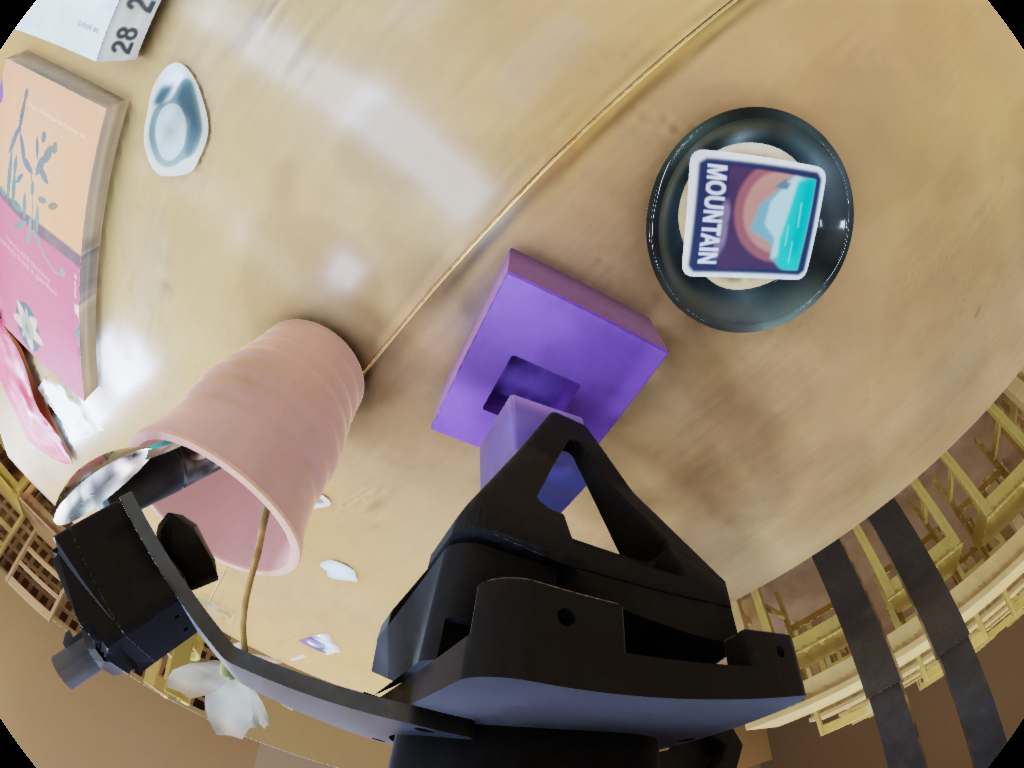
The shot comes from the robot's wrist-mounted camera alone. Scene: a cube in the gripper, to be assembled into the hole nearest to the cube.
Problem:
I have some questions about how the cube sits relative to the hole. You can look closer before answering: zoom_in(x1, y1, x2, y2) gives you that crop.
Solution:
zoom_in(420, 320, 630, 530)
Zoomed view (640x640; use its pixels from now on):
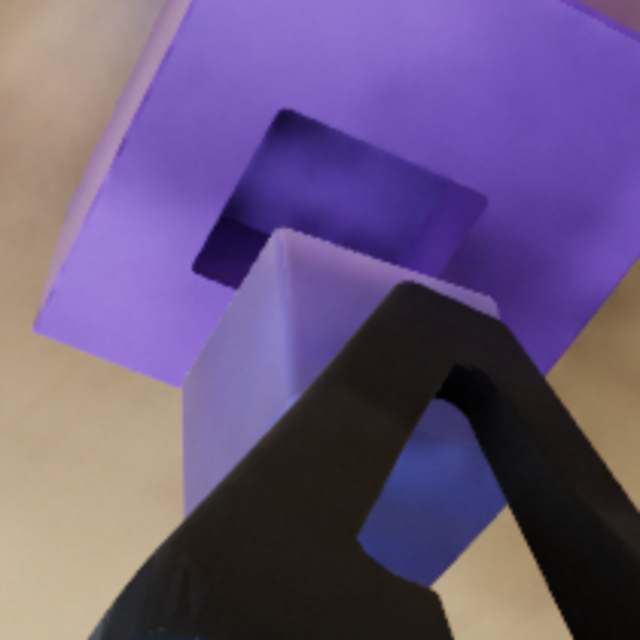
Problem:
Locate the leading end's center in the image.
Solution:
(335,340)
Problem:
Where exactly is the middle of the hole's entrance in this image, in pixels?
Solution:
(337,235)
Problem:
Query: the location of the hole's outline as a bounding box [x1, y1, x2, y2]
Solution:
[188, 105, 492, 349]
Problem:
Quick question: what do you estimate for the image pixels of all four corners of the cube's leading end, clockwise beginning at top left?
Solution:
(276,220), (497,295), (385,440), (178,382)
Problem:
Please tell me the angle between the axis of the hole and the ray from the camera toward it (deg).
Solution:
35
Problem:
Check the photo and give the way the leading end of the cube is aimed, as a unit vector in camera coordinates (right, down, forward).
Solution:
[-0.07, -0.61, 0.79]
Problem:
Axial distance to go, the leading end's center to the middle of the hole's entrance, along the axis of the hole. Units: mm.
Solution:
22.1 mm
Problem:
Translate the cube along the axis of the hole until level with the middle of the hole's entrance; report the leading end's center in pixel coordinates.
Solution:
(335,235)
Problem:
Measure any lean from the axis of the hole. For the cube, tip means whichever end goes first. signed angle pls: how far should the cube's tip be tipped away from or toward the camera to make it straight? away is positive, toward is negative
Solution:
+4°
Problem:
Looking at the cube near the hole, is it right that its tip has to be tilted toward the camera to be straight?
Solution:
No
